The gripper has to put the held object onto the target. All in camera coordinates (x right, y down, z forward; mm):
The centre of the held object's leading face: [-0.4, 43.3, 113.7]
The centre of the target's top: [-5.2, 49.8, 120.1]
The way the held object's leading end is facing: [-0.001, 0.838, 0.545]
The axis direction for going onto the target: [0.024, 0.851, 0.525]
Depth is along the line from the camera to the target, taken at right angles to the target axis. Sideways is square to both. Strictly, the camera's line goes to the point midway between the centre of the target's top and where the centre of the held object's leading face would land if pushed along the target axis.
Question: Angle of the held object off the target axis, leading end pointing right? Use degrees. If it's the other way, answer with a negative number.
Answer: -1

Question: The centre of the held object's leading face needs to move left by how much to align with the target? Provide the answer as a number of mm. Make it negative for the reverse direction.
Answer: 4.8

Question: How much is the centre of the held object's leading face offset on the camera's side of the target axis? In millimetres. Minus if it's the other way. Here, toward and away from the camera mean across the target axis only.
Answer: 2.3

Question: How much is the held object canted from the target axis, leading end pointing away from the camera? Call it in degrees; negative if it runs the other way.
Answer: 1
